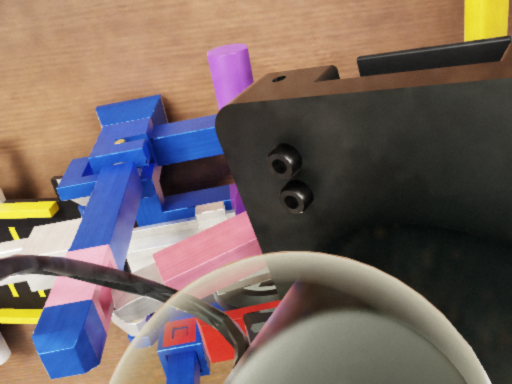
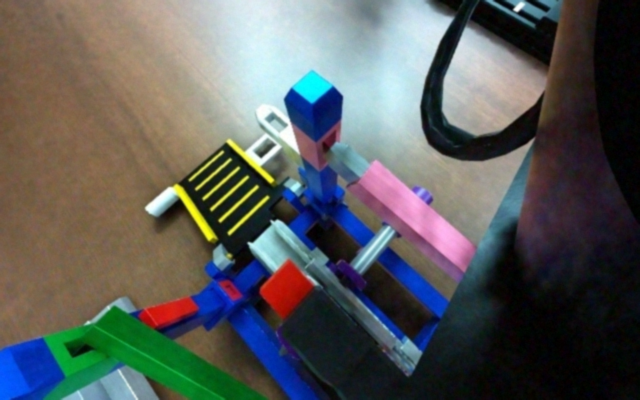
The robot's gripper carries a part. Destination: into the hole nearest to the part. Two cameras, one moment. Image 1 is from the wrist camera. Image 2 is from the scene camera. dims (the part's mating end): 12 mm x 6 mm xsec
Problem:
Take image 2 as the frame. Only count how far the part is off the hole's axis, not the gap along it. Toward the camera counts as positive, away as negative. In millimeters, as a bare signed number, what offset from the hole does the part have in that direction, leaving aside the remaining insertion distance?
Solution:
5.3

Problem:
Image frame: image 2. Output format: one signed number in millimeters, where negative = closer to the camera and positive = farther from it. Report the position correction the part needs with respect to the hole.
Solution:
5.3

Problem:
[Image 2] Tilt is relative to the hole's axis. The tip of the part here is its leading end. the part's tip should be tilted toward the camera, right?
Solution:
no

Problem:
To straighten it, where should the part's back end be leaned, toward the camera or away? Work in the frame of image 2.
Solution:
It should be leaned toward the camera.

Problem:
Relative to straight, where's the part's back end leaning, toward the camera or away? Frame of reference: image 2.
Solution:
It's leaning away from the camera.
